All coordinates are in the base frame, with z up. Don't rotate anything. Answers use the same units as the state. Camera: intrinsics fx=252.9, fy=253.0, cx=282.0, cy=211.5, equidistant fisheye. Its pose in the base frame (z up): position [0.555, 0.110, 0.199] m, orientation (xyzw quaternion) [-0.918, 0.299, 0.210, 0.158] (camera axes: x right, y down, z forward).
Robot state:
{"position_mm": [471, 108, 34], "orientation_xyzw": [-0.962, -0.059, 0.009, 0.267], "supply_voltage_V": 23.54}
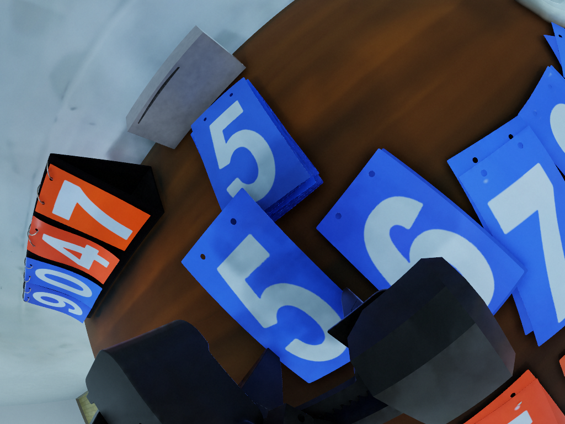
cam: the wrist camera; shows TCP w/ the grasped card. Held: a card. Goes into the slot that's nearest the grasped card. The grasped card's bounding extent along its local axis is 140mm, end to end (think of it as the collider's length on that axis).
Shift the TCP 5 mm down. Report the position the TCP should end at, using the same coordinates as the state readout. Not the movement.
[471, 108, 29]
